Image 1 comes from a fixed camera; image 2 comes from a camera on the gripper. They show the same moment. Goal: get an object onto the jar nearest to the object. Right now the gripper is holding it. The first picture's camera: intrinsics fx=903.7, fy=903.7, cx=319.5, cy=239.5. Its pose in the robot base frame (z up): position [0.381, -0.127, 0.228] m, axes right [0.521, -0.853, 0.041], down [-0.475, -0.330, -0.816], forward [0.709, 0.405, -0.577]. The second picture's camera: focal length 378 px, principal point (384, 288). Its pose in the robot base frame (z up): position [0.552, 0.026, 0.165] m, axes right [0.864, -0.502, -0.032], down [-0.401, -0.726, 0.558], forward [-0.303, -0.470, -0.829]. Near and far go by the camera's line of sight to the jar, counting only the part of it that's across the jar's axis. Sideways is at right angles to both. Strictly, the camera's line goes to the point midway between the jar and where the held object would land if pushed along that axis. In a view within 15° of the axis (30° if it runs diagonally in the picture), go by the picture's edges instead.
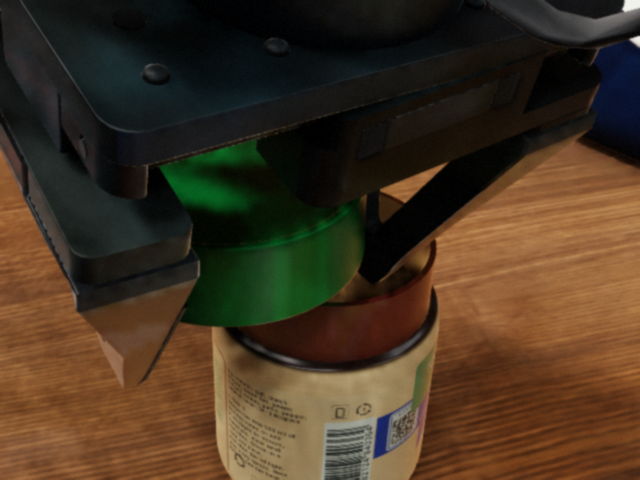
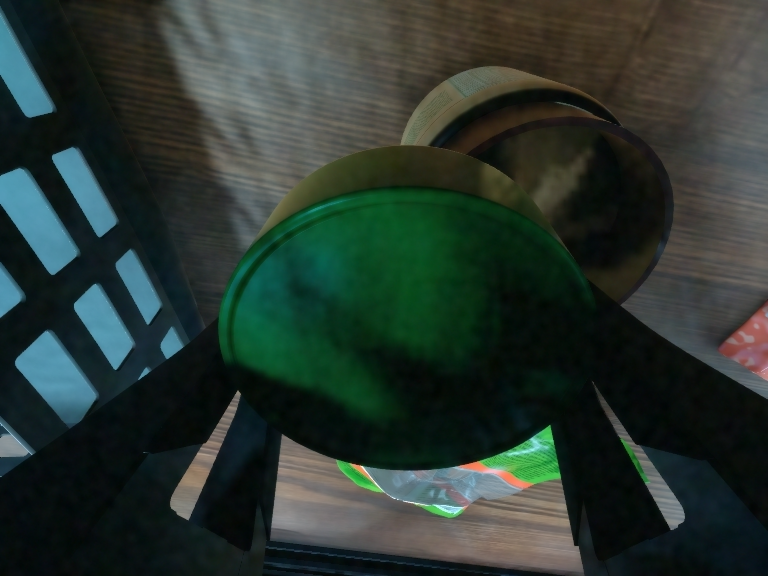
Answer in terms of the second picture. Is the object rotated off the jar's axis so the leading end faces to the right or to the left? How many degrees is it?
Right, 1 degree

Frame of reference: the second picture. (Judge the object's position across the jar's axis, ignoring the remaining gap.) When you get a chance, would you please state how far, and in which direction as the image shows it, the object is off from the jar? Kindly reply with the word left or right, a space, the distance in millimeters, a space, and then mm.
left 31.6 mm

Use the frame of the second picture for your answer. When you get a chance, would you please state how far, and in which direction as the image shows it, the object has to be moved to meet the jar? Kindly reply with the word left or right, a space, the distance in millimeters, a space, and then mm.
right 31.6 mm

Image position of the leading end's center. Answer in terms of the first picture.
(232, 240)

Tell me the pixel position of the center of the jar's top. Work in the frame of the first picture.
(329, 238)

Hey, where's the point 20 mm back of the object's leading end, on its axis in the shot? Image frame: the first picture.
(229, 171)

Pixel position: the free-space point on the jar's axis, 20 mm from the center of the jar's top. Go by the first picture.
(332, 175)

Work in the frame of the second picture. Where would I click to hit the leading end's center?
(403, 299)

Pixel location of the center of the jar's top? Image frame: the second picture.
(536, 250)

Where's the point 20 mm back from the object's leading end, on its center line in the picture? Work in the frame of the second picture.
(403, 364)

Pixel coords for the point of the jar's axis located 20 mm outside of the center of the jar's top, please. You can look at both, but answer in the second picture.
(567, 299)

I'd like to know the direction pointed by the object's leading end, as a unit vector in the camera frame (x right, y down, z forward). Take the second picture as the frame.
[0.05, -0.56, 0.83]

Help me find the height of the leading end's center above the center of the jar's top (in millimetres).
12.6 mm

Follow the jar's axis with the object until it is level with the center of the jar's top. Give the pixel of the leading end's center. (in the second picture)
(403, 269)

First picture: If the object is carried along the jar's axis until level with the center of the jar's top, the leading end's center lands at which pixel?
(233, 280)

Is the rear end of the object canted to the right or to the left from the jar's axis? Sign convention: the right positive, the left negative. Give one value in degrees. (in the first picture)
-1
